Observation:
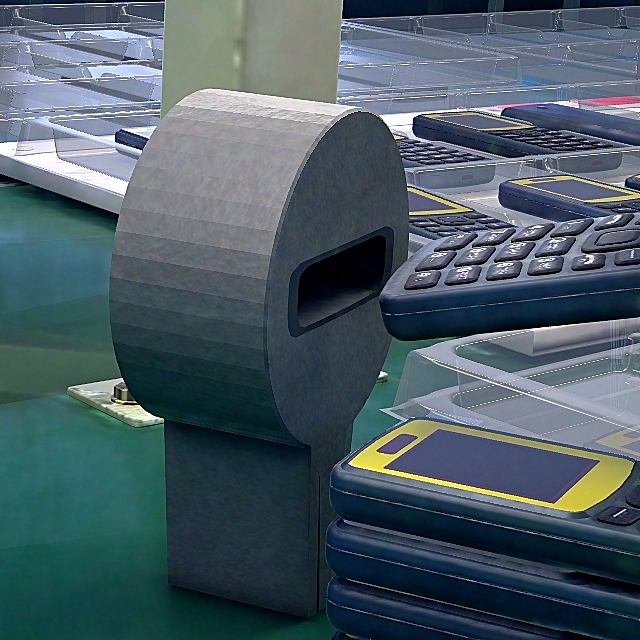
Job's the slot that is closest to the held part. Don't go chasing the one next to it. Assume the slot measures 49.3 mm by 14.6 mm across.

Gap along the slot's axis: 0.014 m

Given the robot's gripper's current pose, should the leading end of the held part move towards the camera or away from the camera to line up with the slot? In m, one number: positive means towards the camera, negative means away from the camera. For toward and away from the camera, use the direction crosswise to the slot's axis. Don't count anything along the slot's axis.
0.000
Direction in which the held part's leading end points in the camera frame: [-0.92, 0.10, 0.37]

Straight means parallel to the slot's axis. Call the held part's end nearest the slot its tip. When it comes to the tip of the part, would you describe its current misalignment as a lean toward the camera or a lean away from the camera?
Toward

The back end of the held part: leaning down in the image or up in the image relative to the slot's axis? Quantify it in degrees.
15.2 degrees up
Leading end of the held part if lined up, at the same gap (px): [399, 289]
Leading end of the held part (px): [399, 289]

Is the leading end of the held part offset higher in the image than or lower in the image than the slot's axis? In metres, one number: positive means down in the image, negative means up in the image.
0.000
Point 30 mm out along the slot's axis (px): [462, 299]
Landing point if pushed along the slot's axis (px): [343, 279]

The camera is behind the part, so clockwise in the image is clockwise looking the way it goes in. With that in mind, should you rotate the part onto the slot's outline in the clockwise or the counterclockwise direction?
Rotate it in the clockwise direction.

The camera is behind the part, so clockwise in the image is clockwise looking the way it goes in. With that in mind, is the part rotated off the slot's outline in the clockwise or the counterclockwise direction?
It's rotated off in the counterclockwise direction.
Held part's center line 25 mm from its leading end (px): [502, 277]
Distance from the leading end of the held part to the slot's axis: 0.000 m
